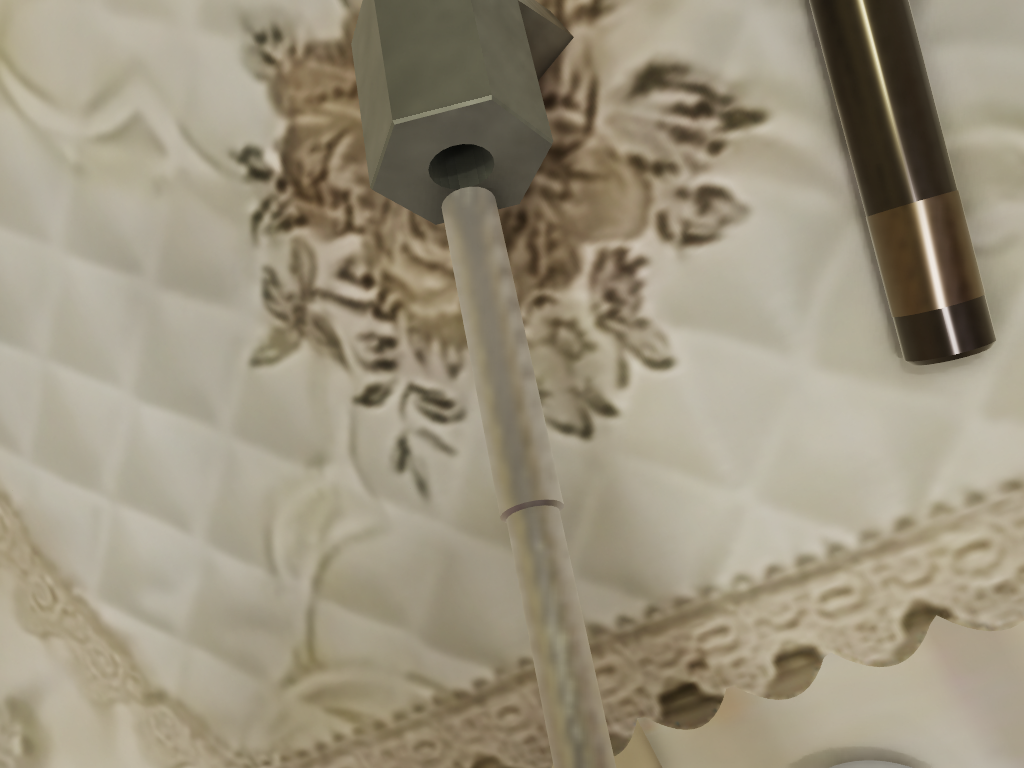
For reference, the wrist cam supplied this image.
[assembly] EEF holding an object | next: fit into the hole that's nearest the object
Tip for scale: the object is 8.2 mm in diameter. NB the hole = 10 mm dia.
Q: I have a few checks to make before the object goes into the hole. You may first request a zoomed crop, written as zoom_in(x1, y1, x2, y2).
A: zoom_in(300, 110, 610, 420)
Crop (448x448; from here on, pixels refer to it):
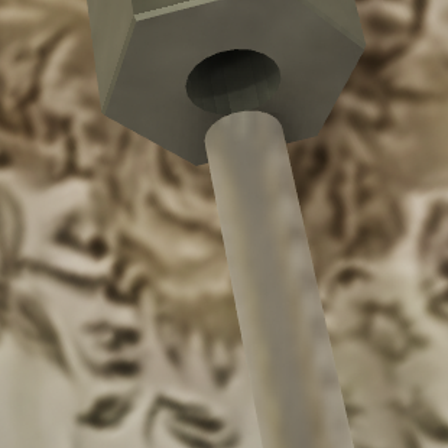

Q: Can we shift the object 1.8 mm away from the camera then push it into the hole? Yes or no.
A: No. That move goes the wrong way. Move the object 1.8 mm toward the camera. Then push it straight in.
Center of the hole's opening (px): [233, 82]
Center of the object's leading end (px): [243, 136]
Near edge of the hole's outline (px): [227, 50]
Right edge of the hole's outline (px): [281, 73]
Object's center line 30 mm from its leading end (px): [295, 387]
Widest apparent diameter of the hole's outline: 96 px
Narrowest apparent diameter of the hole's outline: 63 px
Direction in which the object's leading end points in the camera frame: [-0.18, -0.87, 0.45]

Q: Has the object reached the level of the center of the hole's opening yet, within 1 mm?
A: No
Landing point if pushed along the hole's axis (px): [235, 94]
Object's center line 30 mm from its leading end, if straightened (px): [291, 388]
